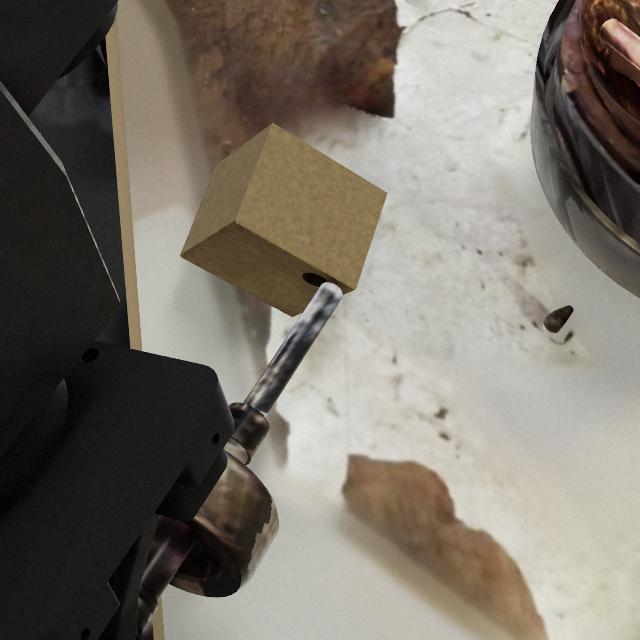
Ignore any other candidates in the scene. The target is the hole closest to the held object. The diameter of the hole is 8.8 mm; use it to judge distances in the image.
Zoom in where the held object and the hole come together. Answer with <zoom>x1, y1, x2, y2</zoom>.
<zoom>280, 240, 410, 370</zoom>
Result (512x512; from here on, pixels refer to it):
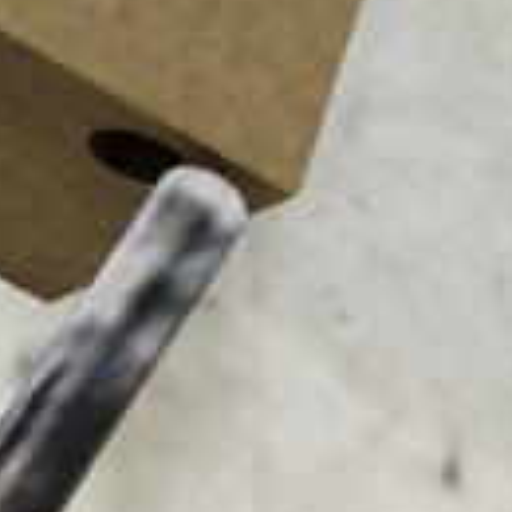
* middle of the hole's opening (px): (138, 157)
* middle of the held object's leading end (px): (208, 196)
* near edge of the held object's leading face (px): (220, 168)
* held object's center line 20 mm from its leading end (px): (99, 363)
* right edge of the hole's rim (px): (190, 174)
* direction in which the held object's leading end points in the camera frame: [0.43, -0.67, 0.60]
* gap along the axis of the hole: 2.1 mm
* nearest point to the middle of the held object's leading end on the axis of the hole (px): (131, 179)
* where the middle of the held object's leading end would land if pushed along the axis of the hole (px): (215, 174)

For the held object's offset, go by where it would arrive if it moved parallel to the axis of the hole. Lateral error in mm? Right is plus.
6.4 mm

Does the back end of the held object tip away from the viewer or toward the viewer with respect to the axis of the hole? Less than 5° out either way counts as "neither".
toward

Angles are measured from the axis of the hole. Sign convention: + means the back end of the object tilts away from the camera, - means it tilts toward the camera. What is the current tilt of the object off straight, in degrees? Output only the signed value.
-15

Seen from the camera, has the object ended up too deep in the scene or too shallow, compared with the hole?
Too shallow

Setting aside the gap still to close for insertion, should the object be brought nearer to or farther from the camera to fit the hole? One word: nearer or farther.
farther

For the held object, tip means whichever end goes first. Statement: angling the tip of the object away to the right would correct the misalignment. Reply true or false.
false

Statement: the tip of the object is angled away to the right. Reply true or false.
true
